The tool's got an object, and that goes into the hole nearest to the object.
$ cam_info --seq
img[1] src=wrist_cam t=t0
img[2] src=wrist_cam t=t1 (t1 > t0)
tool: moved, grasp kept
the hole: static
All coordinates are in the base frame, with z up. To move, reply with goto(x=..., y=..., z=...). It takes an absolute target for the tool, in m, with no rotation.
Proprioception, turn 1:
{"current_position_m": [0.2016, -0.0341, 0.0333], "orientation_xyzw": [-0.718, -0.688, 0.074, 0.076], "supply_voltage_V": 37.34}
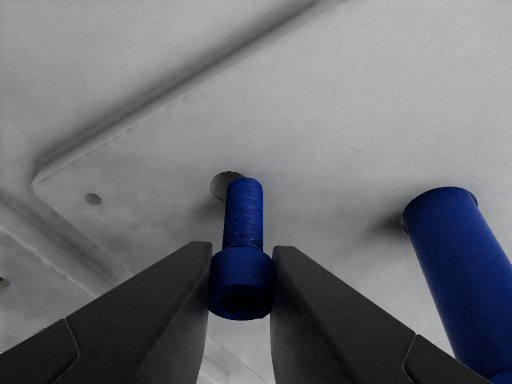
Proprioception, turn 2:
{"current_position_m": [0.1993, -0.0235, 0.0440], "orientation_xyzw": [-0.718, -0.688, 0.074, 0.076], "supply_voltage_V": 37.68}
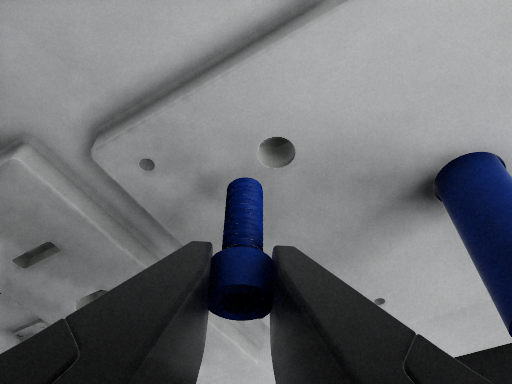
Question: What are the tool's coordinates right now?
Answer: [0.1993, -0.0235, 0.0440]

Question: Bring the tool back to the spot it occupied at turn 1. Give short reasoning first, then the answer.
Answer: Now at [0.1993, -0.0235, 0.0440]
Move by [0.0023, -0.0106, -0.0107]
x: 0.1993 + 0.0023 = 0.2016
y: -0.0235 - 0.0106 = -0.0341
z: 0.0440 - 0.0107 = 0.0333
=> goto(x=0.2016, y=-0.0341, z=0.0333)
